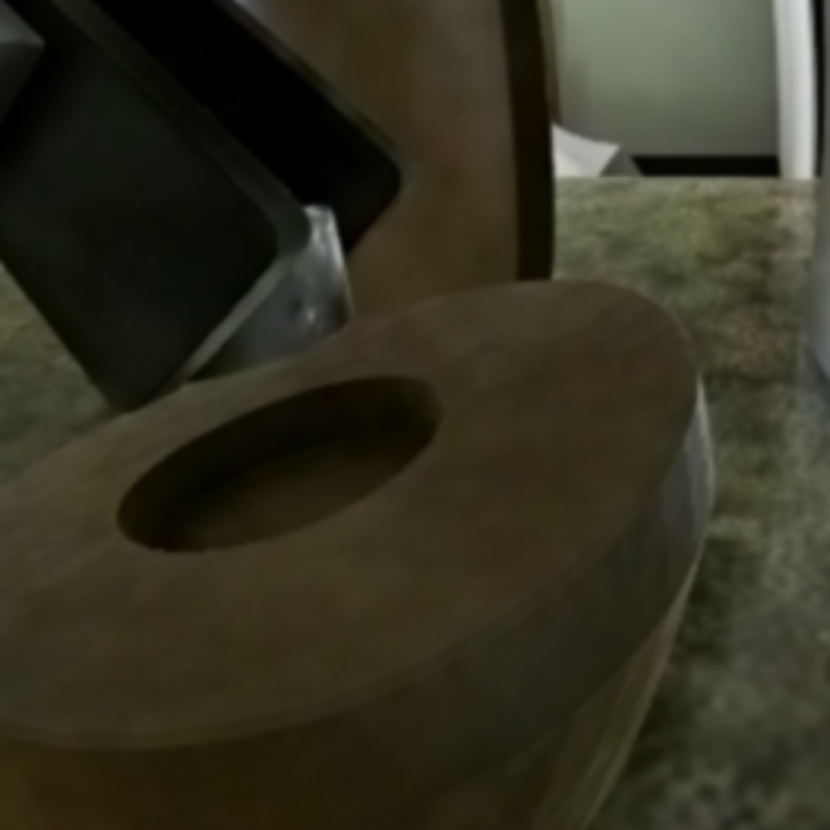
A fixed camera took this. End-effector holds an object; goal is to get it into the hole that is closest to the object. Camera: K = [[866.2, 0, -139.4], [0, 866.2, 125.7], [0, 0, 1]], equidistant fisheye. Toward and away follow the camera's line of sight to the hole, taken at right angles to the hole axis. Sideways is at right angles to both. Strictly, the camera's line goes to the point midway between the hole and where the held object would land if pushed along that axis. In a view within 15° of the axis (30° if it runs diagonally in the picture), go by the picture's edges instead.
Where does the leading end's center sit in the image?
(218, 349)

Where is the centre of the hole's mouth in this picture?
(278, 456)

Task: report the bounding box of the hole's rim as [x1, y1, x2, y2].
[116, 376, 443, 551]

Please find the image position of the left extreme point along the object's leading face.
(82, 379)

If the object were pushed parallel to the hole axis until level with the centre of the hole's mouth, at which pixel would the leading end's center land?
(251, 445)

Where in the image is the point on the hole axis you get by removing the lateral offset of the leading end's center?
(243, 354)

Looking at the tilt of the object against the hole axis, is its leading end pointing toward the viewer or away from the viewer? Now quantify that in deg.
Toward, 3.5°

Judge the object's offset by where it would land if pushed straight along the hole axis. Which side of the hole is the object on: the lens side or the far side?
the far side

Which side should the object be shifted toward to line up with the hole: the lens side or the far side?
the lens side
